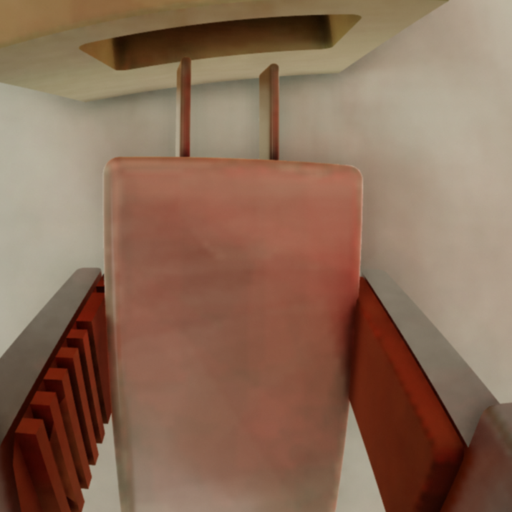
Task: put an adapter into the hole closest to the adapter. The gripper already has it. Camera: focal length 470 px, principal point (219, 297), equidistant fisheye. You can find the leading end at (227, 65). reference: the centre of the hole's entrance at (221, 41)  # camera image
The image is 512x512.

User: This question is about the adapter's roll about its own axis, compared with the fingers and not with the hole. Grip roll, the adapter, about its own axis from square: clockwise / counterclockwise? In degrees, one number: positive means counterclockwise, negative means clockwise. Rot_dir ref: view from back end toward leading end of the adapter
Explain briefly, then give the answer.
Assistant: Across its leading end, its midline runs from (179, 62) to (273, 69)
Square in the fingers, that would run from (178, 65) to (275, 66)
So it's rolled about 12° clockwise
=> -12
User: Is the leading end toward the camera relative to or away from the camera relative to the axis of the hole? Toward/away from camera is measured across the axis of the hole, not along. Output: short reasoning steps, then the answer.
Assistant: Leading end at (227, 65), hole at (221, 41)
Gap along the axis ≈ 3.0 mm
Pushed straight in, it lands at (224, 45)
Its miss has a component of 4.2 px away from the camera
Scale that way ≈ 1.47 px/mm
Offset = 4.2 / 1.47 = 2.9 mm
=> Away
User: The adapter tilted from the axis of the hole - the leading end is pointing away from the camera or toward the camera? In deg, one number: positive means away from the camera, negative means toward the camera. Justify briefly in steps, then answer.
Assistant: If it were straight, the adapter would be seen about 80° from end-on
It's seen about 72° from end-on
Its back end leans 80 - 72 = 8° toward the camera, so its leading end points away from the camera
=> 8
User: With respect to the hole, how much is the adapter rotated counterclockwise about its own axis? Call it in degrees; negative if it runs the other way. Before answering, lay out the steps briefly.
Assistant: Across its leading end, its midline runs from (179, 62) to (273, 69)
Matched to the hole, that would run from (179, 65) to (275, 65)
So it's rolled about 14° clockwise
=> -14
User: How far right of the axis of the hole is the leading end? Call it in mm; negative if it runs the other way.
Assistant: 0.4
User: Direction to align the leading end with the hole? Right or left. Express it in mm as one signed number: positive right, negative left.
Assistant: -0.4
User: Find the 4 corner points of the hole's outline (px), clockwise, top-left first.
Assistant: (73, 46), (365, 14), (330, 48), (118, 71)
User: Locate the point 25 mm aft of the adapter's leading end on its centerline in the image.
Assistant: (225, 234)
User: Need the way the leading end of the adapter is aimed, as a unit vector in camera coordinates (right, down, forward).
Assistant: [0.01, -0.98, -0.18]
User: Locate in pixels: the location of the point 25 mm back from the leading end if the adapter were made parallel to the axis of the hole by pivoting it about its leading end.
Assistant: (244, 230)
